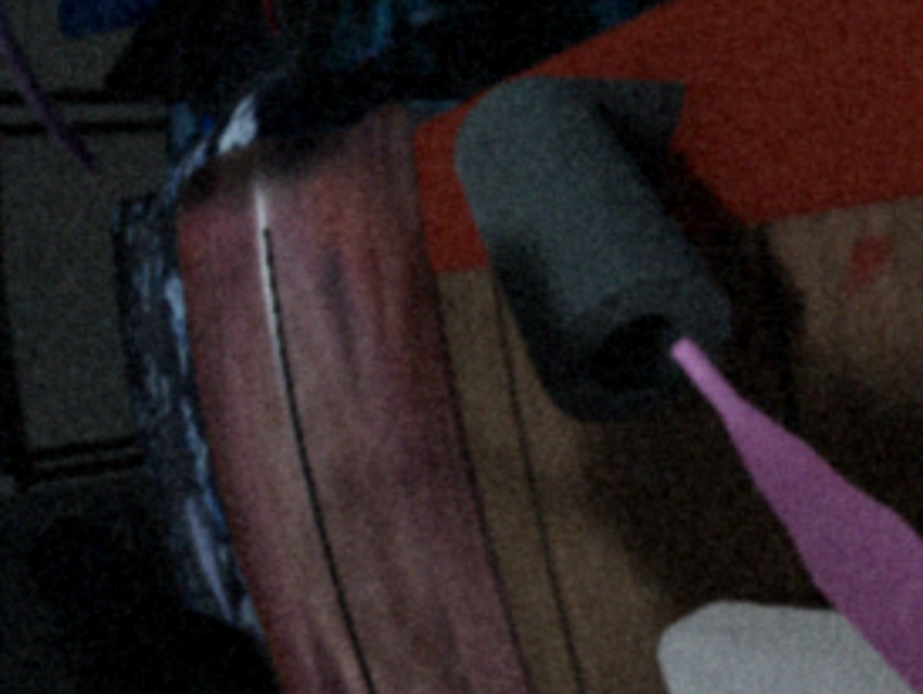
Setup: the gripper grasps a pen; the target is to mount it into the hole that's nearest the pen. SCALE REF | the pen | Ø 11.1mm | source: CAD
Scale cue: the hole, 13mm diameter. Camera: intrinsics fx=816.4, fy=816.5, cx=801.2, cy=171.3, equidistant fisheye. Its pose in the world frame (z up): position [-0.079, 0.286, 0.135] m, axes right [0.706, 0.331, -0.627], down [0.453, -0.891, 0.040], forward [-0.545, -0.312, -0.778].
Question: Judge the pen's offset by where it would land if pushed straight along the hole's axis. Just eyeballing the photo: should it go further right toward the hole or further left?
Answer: It should go further left.

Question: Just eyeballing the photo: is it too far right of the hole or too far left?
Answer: It's too far right.

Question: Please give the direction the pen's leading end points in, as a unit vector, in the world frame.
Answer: [-0.98, 0.21, 0.03]

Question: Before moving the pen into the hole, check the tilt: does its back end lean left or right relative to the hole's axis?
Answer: Right

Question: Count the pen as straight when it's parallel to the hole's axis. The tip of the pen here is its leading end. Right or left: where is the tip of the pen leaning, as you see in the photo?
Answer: left

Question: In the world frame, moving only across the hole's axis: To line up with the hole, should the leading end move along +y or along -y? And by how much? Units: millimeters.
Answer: 5.3 mm -y

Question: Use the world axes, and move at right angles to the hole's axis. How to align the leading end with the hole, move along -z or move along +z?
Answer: +z

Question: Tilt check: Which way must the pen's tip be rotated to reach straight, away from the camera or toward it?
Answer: The tip must be rotated 13.4° away from the camera.

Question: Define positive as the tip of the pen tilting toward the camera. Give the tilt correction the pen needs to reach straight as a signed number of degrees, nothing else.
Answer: -13.4

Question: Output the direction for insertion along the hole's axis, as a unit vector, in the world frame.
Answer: [-0.97, 0.11, -0.21]

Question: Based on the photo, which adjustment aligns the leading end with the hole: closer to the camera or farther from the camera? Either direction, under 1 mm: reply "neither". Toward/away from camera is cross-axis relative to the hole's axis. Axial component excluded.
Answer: Farther

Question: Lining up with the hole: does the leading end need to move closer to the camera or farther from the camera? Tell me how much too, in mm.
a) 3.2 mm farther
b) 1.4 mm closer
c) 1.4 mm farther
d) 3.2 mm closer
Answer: a
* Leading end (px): x=681, y=346
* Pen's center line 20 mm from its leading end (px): x=794, y=480
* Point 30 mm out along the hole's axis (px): x=765, y=558
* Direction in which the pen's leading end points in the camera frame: [-0.64, -0.63, 0.44]
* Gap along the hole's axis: 4.3 mm
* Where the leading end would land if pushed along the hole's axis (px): x=665, y=321
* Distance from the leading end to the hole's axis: 5.5 mm
